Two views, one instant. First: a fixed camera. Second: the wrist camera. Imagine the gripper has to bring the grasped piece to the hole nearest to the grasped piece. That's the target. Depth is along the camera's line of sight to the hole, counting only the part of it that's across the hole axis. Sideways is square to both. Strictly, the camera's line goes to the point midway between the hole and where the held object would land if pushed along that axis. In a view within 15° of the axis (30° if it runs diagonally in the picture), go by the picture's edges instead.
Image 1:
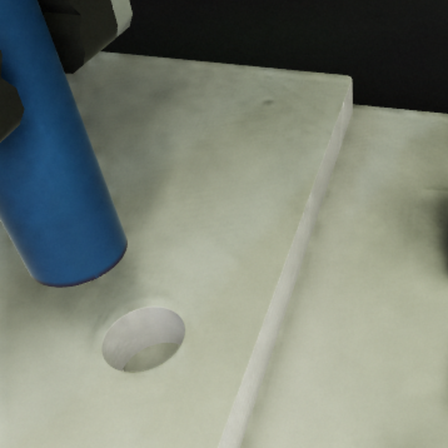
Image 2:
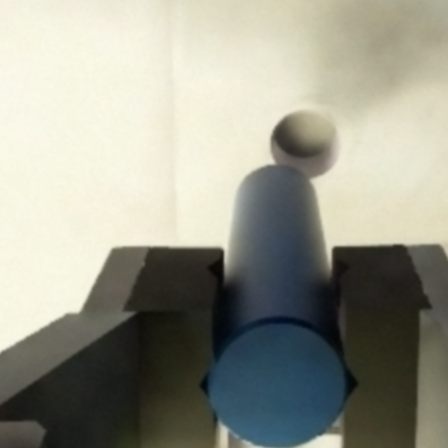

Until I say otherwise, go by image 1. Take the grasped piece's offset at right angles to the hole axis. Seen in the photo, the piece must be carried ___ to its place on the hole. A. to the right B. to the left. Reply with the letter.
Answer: A

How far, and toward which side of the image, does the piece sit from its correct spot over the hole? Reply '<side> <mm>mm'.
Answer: left 4.6mm

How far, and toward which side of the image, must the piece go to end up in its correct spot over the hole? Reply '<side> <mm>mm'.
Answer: right 4.6mm

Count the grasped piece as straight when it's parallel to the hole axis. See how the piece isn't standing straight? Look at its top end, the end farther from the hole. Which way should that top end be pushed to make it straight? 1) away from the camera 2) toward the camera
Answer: 2

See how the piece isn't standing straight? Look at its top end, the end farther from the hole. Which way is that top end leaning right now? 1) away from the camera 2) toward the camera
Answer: 1

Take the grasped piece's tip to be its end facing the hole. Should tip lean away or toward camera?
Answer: away

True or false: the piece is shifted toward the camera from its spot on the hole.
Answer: True

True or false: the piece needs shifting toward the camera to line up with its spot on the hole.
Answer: False
